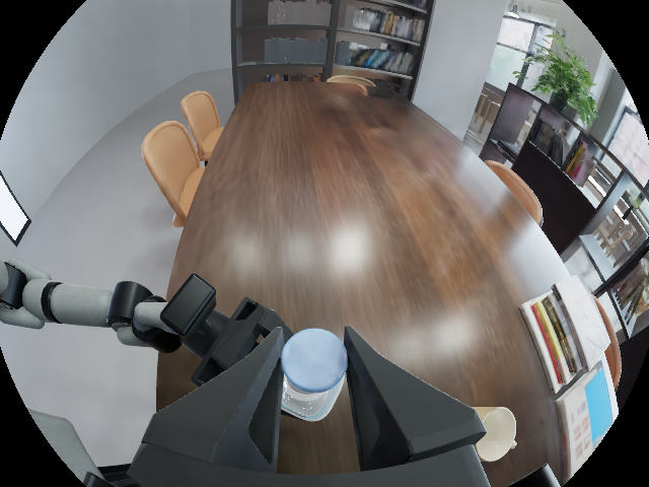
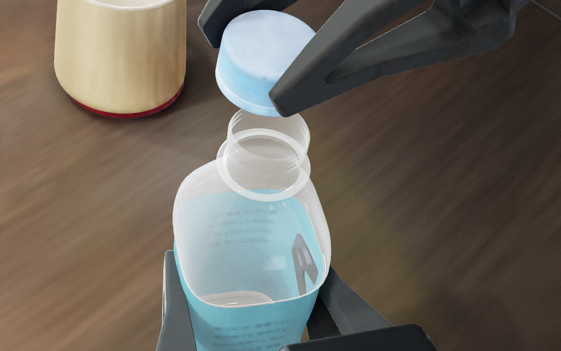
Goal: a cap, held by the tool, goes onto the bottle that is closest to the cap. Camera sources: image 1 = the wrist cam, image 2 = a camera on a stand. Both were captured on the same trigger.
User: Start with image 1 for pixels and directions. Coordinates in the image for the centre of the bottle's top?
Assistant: (306, 374)

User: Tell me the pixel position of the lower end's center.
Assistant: (314, 364)

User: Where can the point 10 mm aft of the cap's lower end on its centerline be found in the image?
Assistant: (314, 360)

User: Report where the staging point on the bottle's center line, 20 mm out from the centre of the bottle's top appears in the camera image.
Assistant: (307, 368)

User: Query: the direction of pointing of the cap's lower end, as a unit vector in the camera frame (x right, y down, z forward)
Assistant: [-0.02, 0.63, 0.78]

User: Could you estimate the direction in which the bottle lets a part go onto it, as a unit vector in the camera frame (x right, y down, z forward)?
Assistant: [-0.09, 0.64, 0.77]

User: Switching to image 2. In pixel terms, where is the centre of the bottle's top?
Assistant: (270, 130)

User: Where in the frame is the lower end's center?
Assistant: (264, 80)

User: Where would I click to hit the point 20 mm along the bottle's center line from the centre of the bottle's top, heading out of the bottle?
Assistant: (279, 85)

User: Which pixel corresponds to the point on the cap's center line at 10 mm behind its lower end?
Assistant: (271, 56)

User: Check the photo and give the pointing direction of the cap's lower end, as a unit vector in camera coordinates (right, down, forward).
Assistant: [-0.20, 0.61, 0.77]

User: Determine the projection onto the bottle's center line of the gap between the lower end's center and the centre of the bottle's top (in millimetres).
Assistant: 20

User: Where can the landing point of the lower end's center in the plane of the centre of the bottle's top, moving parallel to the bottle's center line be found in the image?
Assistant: (256, 126)

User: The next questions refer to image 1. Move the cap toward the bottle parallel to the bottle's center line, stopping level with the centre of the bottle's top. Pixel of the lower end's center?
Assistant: (313, 369)

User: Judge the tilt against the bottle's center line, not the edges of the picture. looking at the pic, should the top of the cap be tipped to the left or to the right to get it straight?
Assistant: right

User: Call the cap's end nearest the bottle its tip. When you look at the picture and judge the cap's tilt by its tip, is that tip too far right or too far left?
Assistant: The tip is too far right.

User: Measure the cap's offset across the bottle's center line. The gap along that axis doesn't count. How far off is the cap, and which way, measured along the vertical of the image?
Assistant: 3 mm toward the top

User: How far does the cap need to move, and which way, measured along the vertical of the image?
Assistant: 3 mm toward the bottom

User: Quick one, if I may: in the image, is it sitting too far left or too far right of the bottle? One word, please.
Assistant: right

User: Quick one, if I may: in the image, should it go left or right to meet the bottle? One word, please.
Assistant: left
